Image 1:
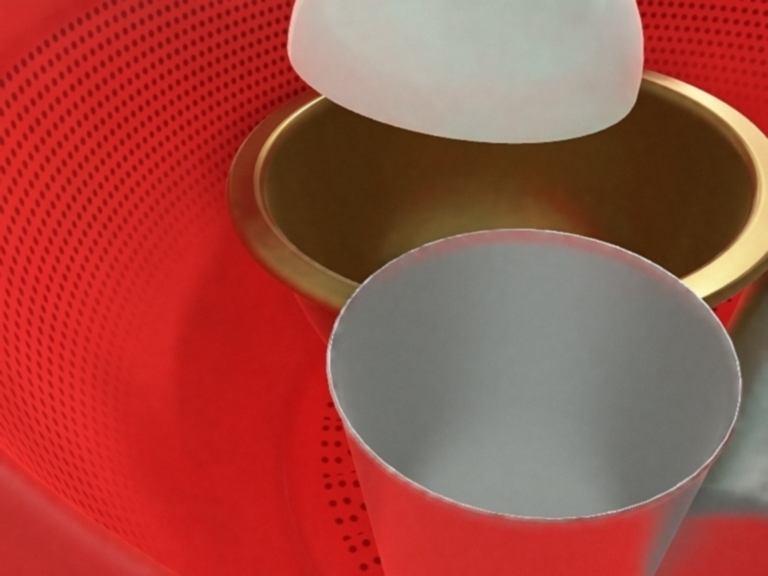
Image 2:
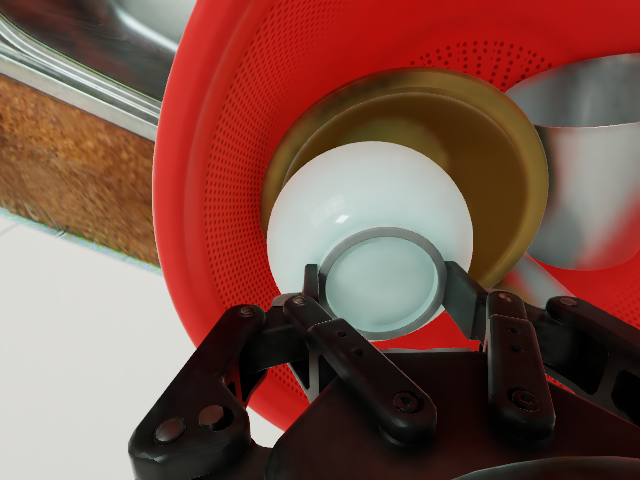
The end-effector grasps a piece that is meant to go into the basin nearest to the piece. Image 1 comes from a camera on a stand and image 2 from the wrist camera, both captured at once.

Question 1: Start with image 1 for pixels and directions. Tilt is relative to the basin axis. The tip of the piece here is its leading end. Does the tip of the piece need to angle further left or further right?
Further right
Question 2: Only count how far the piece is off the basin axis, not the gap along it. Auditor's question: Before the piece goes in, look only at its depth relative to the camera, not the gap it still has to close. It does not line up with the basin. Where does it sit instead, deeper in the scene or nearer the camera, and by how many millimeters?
Deeper in the scene, 19.9 mm
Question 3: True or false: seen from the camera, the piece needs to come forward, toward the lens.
True
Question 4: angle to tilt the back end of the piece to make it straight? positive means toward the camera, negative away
+2°
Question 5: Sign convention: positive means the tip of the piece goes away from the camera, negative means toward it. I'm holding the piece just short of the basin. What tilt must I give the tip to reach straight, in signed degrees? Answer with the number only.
2
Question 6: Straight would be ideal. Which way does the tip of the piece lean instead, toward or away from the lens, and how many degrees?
Toward the lens, 2°
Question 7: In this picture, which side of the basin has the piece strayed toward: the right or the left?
It has strayed toward the left.
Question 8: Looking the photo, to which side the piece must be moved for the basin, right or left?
Right
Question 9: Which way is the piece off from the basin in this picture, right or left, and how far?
Left, 14.2 mm
